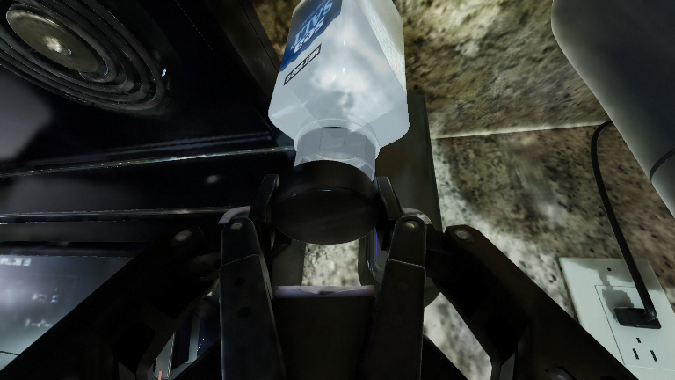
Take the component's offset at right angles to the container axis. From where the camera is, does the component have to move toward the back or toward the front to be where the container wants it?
back
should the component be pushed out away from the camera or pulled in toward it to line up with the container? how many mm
pushed out away from the camera, 2.7 mm
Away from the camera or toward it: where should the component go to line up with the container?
Away from it
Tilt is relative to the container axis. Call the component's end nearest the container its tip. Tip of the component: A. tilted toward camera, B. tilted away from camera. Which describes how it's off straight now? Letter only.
B
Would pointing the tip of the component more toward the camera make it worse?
No
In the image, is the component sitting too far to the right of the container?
No
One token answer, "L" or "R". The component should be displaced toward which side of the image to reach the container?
R
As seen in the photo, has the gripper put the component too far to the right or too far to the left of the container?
It has put it too far to the left.
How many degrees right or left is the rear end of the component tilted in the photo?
4° right.
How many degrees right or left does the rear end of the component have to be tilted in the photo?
4° left.
